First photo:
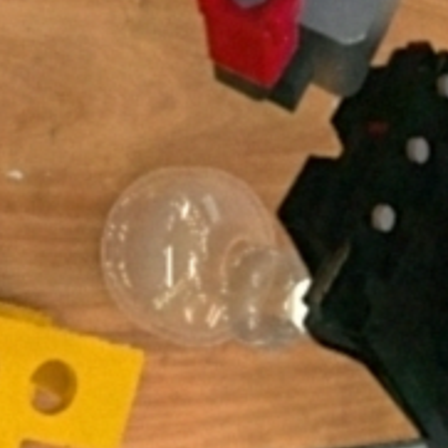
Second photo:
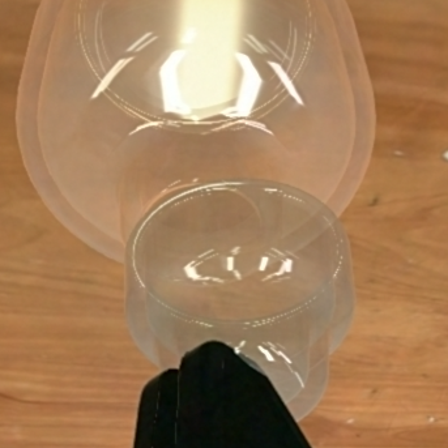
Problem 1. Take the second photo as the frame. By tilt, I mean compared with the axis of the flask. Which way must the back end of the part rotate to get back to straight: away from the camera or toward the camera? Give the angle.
Toward the camera, 3°
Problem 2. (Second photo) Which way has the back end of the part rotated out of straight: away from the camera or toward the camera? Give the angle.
Away from the camera, 3°
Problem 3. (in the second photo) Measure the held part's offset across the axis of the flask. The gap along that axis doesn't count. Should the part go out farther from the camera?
Yes
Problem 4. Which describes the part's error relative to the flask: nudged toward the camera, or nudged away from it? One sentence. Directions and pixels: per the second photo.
It's nudged toward the camera.
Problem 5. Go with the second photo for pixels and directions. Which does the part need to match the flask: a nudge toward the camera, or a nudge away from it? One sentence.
It needs a nudge away from the camera.
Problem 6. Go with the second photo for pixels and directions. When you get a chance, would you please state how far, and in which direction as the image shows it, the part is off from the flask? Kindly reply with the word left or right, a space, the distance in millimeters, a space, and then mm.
right 6.2 mm
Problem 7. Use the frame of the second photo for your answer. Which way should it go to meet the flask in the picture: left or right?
Left
